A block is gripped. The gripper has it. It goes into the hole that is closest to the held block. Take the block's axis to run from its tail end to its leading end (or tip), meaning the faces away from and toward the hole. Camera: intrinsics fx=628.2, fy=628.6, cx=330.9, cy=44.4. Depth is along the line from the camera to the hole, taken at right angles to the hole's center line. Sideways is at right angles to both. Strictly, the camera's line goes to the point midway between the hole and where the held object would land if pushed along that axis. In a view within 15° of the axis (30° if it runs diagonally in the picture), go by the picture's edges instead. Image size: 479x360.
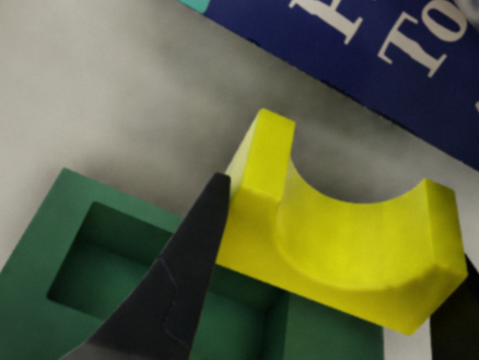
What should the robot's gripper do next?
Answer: Swing the block's tail end 3.2 deg right and 2.4 deg to the far side, pivoting on its leading end. Move the block 21.7 mm left and 19.8 mm to the near side. Then push it straight in.

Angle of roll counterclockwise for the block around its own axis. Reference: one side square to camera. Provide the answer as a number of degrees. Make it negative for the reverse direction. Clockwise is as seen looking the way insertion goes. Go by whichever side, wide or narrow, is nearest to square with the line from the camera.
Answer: 22.8
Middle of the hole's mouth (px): (183, 289)
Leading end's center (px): (312, 254)
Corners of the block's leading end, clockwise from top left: (222, 176), (406, 249), (410, 339), (197, 259)
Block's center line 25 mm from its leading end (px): (354, 195)
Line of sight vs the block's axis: 45.1 deg
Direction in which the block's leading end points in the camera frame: [-0.44, 0.76, 0.48]
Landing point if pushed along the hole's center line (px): (279, 294)
